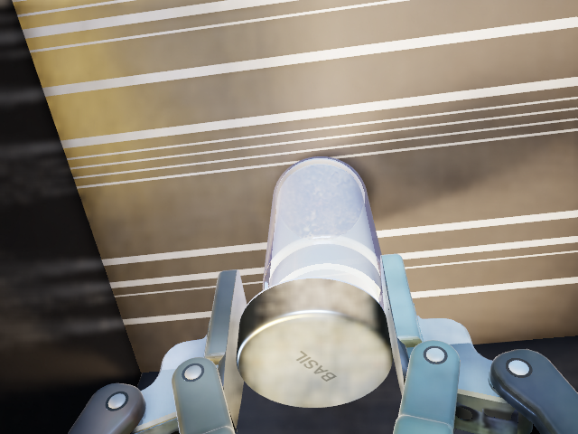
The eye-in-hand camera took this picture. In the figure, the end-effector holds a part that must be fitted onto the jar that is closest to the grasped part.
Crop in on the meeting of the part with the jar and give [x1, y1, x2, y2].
[140, 134, 440, 434]
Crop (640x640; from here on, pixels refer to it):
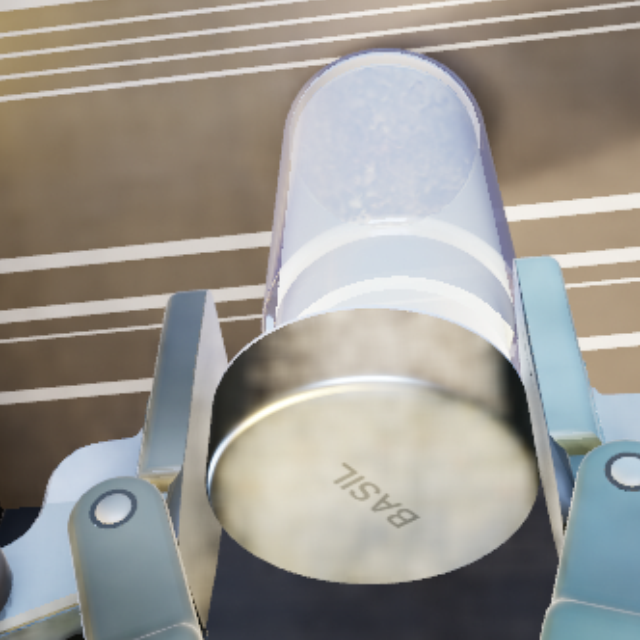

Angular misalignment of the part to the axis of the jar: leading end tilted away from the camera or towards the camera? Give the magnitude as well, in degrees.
towards, 11°

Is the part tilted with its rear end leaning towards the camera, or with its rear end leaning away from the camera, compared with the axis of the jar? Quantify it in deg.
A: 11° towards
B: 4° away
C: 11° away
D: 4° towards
C

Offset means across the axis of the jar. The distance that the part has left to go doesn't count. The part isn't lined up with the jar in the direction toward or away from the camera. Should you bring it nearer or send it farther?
Farther

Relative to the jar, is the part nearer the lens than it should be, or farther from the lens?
Nearer
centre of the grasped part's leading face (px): (369, 413)
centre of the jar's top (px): (395, 338)
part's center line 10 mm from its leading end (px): (371, 471)
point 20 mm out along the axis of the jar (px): (399, 418)
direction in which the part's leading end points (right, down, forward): [0.01, -0.63, 0.78]
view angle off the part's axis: 51°
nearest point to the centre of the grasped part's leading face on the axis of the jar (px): (401, 437)
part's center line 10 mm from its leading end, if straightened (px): (370, 461)
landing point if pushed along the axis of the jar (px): (367, 316)
